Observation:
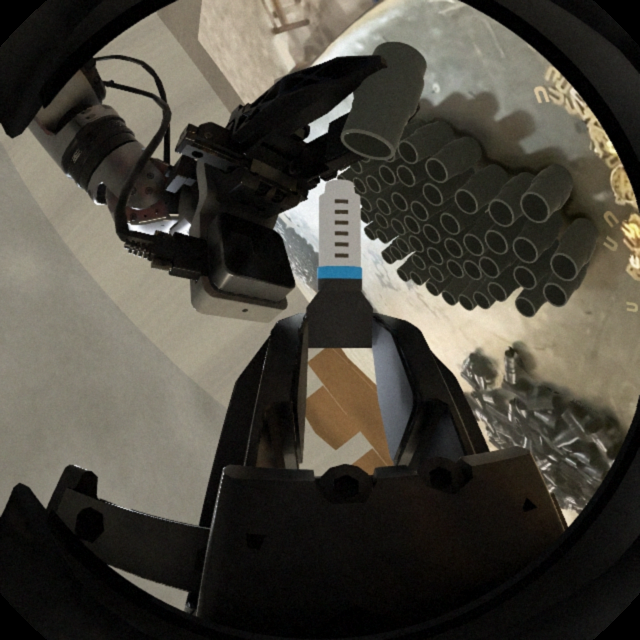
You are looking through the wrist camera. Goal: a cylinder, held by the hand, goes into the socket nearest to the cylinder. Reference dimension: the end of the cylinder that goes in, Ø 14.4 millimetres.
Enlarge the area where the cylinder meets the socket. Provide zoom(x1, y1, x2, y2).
zoom(170, 40, 430, 300)
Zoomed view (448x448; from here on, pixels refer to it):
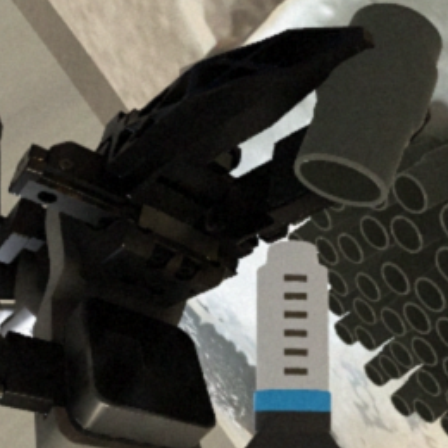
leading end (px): (292, 248)
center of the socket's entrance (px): (339, 183)
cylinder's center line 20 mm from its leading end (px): (292, 341)
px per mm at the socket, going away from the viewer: 2.0
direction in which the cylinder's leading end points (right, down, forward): [0.00, -0.99, -0.13]

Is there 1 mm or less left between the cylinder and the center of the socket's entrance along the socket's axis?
no
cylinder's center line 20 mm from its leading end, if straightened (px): (259, 336)
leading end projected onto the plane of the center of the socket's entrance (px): (319, 176)

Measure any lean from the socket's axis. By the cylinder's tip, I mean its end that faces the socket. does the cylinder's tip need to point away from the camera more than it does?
no

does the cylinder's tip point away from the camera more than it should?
yes

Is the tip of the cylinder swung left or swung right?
It's swung left.
